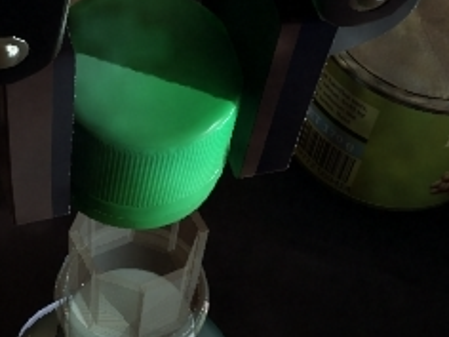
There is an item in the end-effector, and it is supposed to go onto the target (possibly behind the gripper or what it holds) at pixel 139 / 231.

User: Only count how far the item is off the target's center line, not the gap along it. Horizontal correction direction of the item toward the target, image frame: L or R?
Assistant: R
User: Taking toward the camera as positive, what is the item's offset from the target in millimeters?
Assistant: -6 mm
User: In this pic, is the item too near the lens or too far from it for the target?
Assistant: Too far
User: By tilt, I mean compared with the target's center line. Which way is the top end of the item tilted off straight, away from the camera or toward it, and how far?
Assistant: Toward the camera, 5 degrees
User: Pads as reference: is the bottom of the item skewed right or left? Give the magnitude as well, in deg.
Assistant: 0°
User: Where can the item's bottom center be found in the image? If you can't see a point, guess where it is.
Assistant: (133, 151)
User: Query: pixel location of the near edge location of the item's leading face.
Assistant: (125, 229)
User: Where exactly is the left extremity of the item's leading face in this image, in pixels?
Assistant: (44, 140)
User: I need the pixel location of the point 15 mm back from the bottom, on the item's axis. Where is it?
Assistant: (141, 94)
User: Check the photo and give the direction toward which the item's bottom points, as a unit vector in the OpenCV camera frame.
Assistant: [-0.22, 0.41, 0.88]
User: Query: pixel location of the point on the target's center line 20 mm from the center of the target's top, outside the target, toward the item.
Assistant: (147, 156)
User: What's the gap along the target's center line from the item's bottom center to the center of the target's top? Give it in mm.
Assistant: 13 mm
